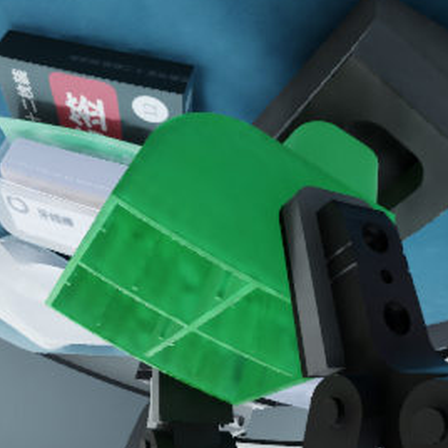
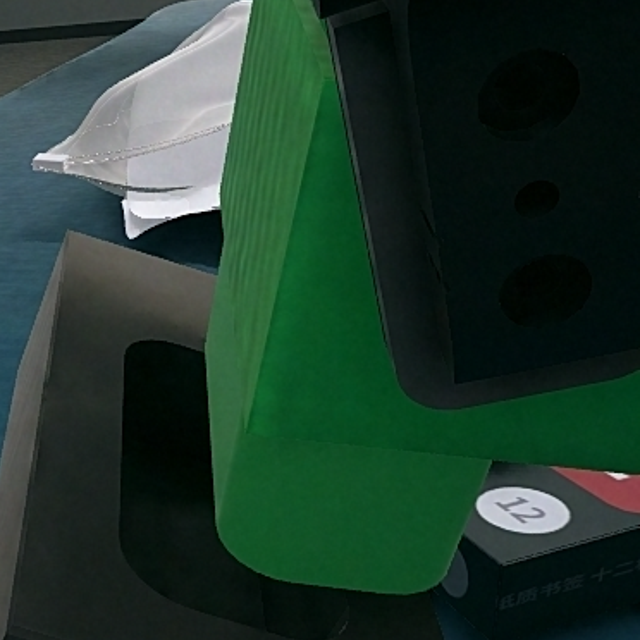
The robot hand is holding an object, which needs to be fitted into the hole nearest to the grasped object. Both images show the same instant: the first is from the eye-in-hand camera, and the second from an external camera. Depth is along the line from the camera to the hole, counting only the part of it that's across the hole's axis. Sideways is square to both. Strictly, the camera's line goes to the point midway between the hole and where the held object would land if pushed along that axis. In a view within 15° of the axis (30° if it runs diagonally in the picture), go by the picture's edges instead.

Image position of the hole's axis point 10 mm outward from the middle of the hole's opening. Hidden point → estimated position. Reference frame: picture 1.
(326, 217)

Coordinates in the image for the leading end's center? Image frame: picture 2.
(309, 438)

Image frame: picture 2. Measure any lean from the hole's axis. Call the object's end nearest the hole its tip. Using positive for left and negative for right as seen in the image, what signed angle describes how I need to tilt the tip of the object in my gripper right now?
12°

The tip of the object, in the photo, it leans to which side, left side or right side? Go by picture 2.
right

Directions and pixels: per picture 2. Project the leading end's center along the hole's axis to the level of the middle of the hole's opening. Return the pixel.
(295, 463)

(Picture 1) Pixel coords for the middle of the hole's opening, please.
(336, 197)

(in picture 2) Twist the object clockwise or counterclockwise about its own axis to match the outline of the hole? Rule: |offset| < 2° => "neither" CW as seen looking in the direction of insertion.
neither

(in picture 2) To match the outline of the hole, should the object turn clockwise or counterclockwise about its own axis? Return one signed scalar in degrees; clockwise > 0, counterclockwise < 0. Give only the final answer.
0

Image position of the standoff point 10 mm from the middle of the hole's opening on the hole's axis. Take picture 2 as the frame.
(252, 408)

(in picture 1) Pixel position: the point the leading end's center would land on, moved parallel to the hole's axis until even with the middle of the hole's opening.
(299, 184)

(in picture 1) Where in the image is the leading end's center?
(294, 192)

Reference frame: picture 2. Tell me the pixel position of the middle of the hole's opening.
(222, 464)

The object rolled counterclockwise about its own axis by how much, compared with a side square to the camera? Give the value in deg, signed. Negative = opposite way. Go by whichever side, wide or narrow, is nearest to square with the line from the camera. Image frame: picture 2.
+15

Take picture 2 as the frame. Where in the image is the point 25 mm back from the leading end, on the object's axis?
(352, 281)

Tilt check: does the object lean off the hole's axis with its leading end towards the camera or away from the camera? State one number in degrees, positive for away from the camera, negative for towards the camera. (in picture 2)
+7

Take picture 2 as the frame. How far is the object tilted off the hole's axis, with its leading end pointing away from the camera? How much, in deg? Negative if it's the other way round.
+7

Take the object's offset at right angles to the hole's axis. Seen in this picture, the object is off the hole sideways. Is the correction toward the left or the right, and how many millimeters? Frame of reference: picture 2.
Toward the left, 9 mm

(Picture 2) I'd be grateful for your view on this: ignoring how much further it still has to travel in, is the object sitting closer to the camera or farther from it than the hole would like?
farther

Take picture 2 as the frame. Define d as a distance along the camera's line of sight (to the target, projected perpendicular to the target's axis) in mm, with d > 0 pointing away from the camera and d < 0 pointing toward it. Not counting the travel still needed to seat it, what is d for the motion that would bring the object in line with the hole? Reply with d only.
-10

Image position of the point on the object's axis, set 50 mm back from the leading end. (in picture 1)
(258, 329)
